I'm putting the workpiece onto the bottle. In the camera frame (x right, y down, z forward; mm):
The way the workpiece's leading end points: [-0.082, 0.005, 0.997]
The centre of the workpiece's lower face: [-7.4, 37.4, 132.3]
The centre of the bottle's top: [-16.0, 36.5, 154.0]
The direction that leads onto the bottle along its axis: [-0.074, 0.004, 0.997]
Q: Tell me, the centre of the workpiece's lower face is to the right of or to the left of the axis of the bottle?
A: right
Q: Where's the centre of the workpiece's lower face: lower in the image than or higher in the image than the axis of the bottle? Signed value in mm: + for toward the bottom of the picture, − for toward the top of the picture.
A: 1.0
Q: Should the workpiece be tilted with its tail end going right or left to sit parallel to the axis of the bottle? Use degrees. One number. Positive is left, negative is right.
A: 0
